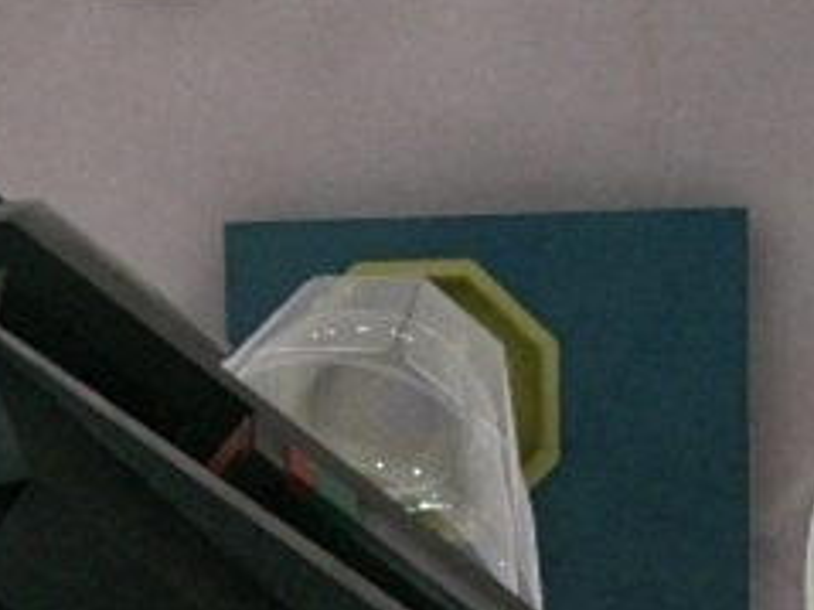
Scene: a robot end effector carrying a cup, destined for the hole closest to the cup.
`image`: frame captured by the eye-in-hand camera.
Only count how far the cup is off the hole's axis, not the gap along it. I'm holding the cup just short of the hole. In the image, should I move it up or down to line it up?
down
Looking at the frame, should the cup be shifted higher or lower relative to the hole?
Lower
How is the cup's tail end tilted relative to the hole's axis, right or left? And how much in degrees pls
Right, 1.3°
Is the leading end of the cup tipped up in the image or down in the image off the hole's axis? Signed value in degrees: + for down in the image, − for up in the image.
-20.8
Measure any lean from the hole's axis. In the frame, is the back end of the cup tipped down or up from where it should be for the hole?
down
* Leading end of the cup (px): x=378, y=393
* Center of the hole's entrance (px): x=416, y=402
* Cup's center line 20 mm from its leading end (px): x=359, y=449
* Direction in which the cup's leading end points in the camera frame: [0.15, -0.43, 0.89]
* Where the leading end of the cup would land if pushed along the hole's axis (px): x=404, y=379
